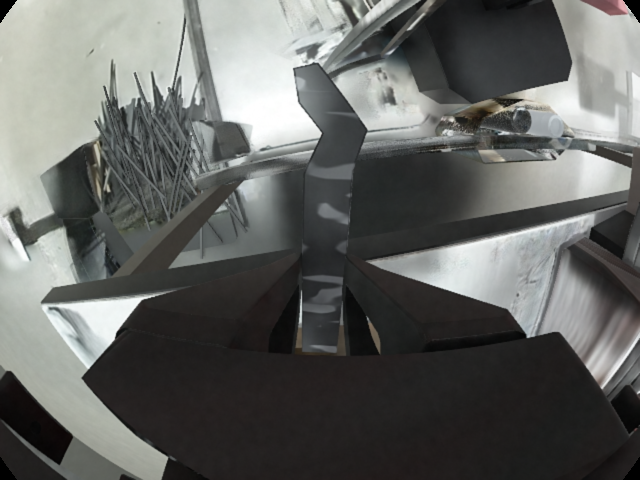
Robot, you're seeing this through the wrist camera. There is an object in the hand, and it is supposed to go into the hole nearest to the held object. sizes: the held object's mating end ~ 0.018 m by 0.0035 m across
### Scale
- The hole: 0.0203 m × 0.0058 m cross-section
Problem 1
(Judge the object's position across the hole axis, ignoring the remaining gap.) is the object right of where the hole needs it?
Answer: yes
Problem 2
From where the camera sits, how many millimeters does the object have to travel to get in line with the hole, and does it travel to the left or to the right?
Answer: 4.2 mm, to the left
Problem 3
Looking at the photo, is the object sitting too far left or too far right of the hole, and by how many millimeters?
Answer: Too far right, 4.2 mm
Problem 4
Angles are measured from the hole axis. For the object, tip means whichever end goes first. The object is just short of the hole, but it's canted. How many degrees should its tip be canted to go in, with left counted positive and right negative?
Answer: -5°
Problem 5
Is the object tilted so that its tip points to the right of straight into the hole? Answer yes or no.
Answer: no
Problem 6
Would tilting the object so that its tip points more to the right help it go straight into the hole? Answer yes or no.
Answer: yes
